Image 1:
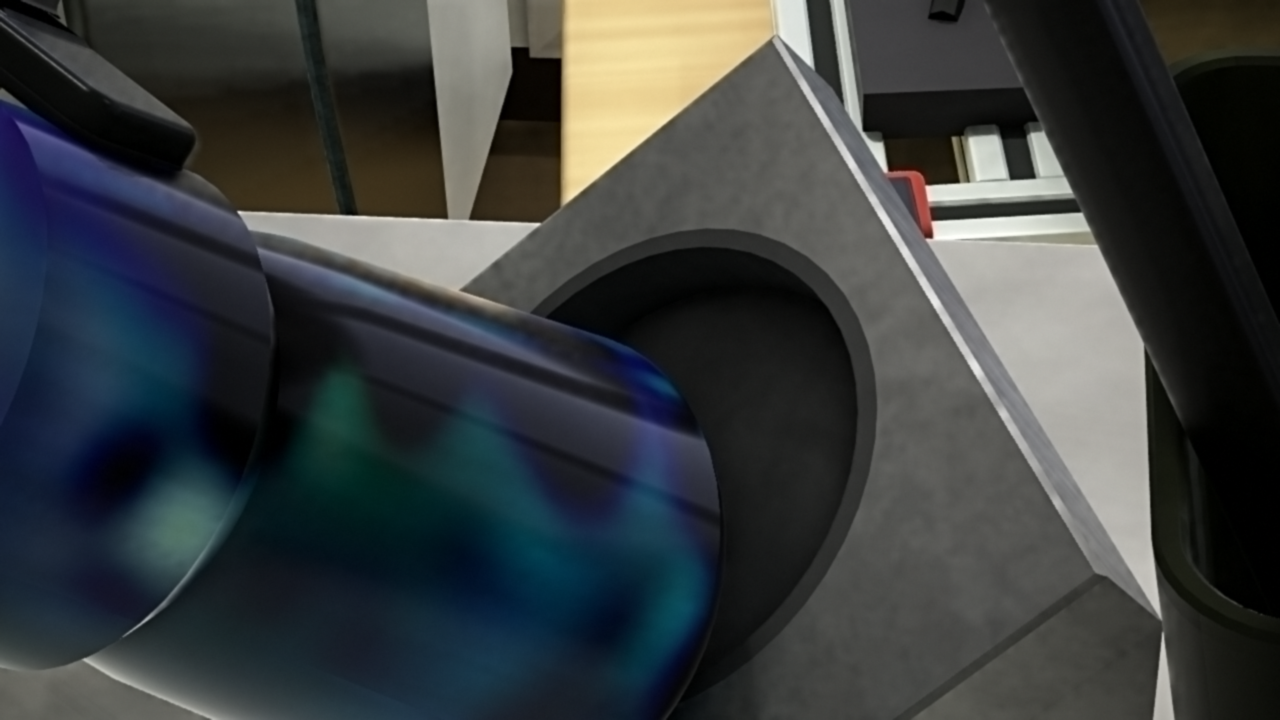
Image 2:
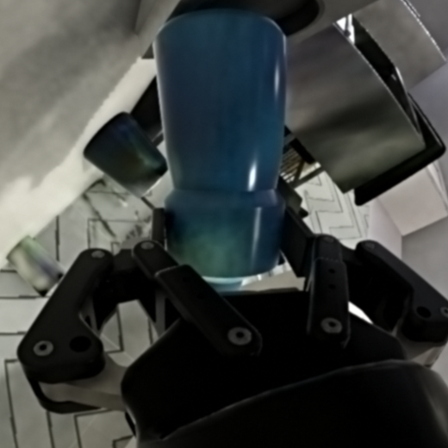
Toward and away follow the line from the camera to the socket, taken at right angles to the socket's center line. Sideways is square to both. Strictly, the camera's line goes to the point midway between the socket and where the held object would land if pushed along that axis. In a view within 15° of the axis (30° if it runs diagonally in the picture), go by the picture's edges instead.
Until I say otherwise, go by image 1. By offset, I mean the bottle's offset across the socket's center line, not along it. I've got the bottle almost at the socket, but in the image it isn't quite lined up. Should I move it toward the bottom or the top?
top
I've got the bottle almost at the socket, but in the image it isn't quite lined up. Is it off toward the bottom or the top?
bottom
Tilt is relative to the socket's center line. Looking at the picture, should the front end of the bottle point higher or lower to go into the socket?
lower
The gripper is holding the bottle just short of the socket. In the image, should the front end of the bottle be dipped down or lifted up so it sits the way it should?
down
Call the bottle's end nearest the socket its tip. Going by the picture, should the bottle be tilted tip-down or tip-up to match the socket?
tip-down
